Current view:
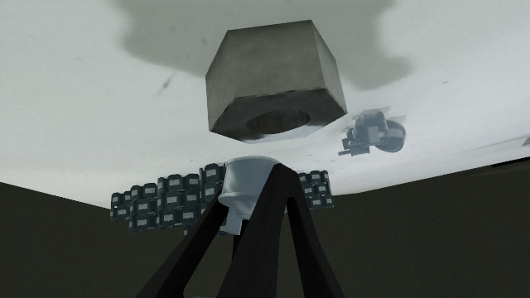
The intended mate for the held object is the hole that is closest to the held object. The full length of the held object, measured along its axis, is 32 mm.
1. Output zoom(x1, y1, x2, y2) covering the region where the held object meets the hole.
zoom(160, 40, 370, 250)
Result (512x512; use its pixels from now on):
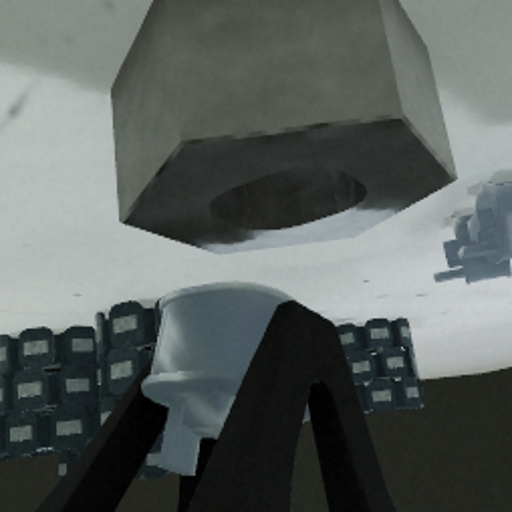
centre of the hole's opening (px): (288, 202)
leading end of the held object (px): (240, 316)
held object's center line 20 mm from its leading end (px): (227, 408)
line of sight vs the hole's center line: 68.6 deg
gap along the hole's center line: 24.8 mm
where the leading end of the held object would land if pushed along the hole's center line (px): (227, 208)
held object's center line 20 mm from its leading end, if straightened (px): (251, 411)
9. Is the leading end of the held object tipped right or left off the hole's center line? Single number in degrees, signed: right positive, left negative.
13.1
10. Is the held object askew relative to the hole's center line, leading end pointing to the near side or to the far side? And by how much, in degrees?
far side, 13.4 deg
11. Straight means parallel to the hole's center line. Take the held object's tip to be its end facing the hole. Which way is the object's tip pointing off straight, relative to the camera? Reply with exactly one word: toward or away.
away
